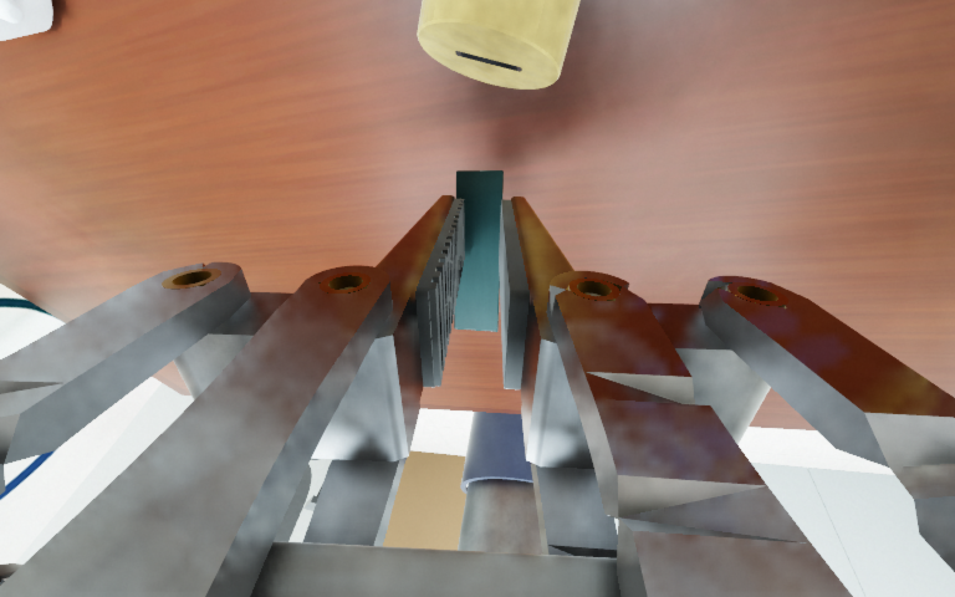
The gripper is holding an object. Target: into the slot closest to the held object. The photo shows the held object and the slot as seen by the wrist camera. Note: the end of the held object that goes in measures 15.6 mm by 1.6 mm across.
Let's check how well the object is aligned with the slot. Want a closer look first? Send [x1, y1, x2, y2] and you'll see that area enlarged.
[230, 0, 660, 430]
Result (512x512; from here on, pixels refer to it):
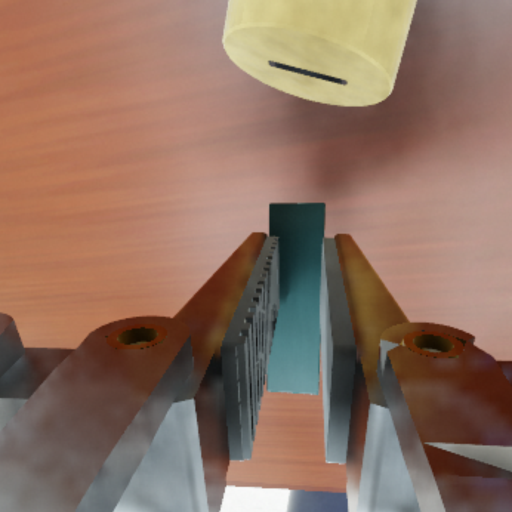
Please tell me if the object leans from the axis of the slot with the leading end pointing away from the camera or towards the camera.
Away
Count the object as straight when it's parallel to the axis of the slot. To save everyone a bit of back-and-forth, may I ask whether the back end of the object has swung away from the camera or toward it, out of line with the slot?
Toward
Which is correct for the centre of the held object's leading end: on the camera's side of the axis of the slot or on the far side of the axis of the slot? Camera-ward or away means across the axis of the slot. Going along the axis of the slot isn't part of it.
Far side
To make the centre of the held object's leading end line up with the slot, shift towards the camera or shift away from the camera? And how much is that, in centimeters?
Towards, 0.4 cm
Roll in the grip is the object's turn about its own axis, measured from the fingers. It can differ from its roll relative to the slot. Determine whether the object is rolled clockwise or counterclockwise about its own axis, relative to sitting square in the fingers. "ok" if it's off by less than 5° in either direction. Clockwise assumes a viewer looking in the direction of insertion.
Counterclockwise
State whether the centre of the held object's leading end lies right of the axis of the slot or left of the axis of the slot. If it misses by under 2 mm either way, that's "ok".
Right
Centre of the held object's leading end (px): (297, 203)
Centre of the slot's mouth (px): (307, 73)
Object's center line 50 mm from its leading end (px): (292, 381)
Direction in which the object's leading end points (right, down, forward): [0.02, -0.99, -0.17]
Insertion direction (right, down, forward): [0.24, -0.93, -0.28]
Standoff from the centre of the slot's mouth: 2.9 cm
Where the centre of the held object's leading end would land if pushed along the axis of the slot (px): (324, 84)
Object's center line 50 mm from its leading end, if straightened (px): (258, 370)
